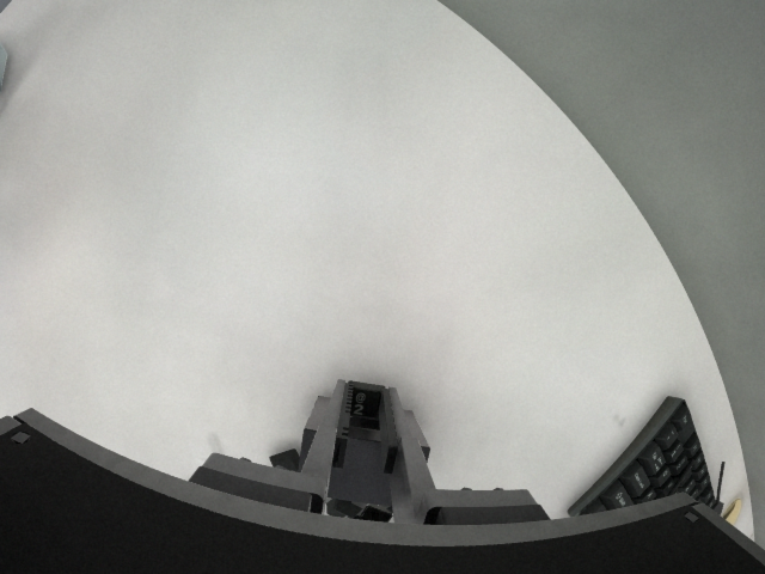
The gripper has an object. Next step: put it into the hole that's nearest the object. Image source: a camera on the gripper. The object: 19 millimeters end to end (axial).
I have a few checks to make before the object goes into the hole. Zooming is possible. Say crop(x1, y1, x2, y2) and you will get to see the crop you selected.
crop(290, 350, 410, 470)
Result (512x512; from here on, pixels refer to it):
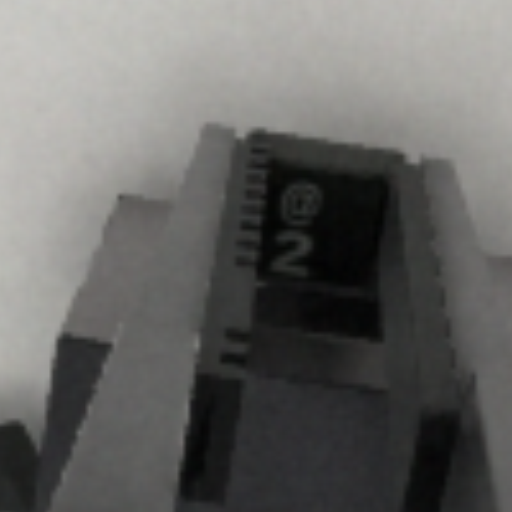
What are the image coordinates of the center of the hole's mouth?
(333, 309)
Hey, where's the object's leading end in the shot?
(302, 294)
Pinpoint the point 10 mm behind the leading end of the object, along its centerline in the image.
(316, 214)
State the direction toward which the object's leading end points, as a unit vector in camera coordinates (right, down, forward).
[-0.17, 0.99, 0.02]
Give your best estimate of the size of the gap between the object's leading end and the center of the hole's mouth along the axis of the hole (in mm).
1.2
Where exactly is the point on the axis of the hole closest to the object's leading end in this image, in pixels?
(334, 299)
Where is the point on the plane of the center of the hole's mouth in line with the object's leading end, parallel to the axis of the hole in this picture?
(301, 303)
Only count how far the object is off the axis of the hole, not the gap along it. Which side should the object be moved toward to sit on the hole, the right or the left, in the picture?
right
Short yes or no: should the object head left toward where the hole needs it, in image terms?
No
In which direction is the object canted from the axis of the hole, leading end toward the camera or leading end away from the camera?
away
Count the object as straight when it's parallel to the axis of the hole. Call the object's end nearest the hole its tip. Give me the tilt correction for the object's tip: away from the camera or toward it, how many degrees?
Toward the camera, 4°
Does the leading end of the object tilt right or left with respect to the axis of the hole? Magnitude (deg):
0 degrees
